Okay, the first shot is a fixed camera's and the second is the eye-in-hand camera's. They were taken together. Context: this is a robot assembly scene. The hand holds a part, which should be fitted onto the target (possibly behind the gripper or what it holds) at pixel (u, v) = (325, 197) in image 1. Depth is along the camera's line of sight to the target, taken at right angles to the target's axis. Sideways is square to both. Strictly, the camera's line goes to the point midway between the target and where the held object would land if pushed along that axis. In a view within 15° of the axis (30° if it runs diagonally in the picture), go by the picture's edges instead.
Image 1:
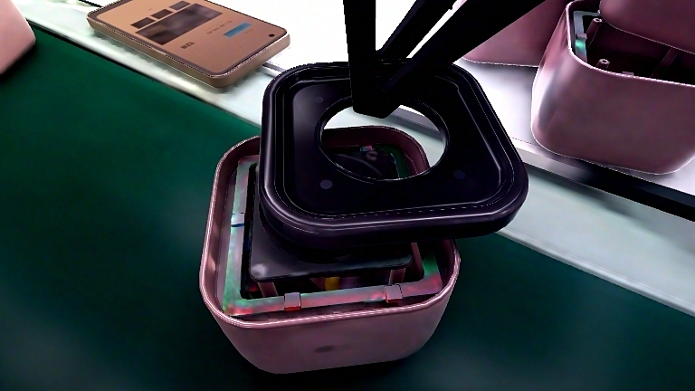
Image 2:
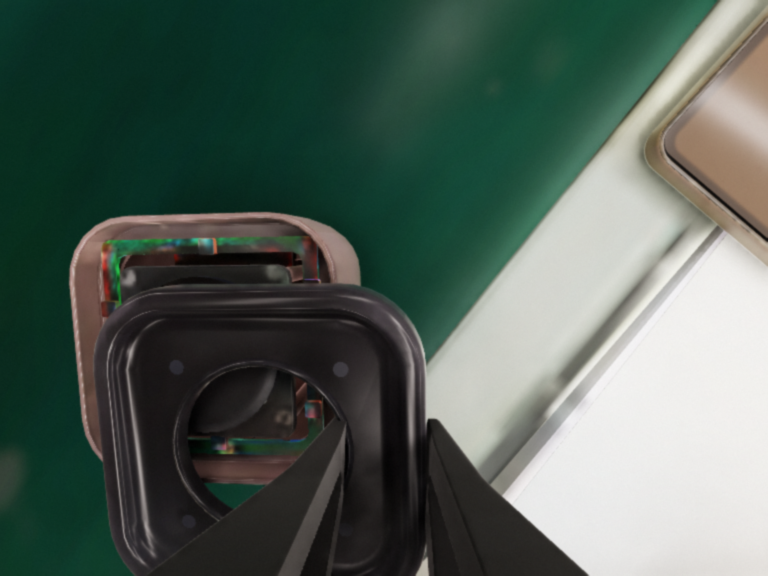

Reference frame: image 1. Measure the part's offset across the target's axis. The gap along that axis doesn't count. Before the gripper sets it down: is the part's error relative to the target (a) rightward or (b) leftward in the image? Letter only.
a
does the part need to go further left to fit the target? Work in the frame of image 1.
yes
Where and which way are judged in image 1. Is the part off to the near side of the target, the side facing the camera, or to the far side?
far
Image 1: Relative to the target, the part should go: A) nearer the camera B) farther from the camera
A
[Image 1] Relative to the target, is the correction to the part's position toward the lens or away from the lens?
Toward the lens
